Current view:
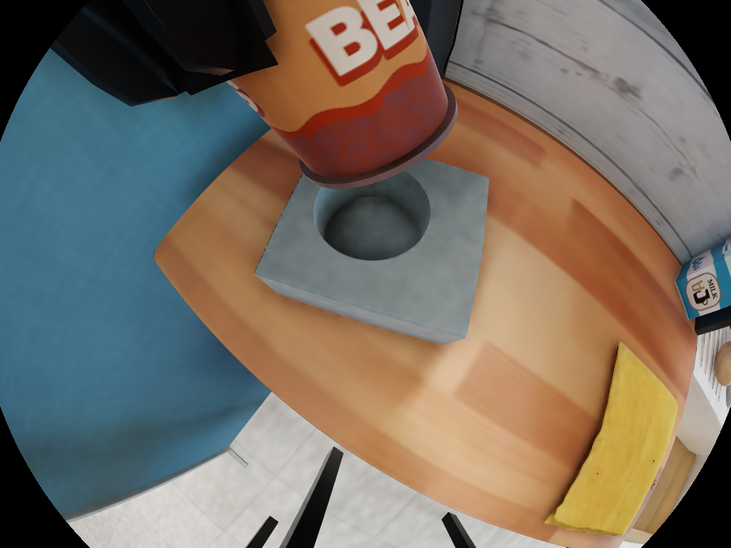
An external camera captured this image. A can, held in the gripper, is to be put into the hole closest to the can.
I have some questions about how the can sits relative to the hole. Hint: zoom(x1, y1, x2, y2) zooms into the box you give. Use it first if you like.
zoom(270, 0, 630, 360)
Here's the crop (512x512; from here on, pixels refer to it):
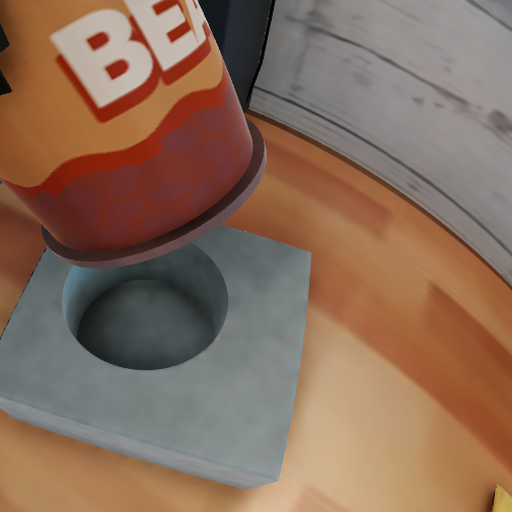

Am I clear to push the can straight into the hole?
No. Swing the can's tail end 25° right and 5° to the near side, pivoting on its lower end. Then push it straight in.
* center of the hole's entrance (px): [145, 292]
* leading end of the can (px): [146, 176]
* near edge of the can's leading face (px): [140, 262]
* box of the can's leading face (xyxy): [47, 114, 266, 267]
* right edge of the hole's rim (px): [228, 294]
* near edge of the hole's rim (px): [144, 370]
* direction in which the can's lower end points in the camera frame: [0.44, 0.37, 0.82]
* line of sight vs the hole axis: 33°
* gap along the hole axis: 40.2 mm
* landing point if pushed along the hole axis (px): [145, 290]
